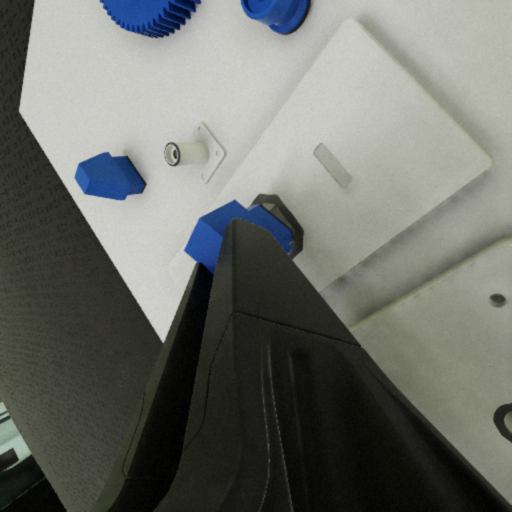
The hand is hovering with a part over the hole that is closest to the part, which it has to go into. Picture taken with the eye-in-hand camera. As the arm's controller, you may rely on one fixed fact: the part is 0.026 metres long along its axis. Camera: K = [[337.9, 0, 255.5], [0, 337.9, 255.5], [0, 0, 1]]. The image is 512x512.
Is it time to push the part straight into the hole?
Not yet. Swing the part's tail end 10° up in the image and 4° away from the camera, pivoting on its leading end. Move the part 3 mm away from the camera. Then guide it straight in.

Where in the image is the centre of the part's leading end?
(270, 226)

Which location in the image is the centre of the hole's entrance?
(275, 226)

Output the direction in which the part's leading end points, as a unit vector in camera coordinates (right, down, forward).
[0.48, -0.40, 0.78]

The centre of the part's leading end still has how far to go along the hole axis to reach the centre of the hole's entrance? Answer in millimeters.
7 mm

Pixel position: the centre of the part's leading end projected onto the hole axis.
(262, 231)
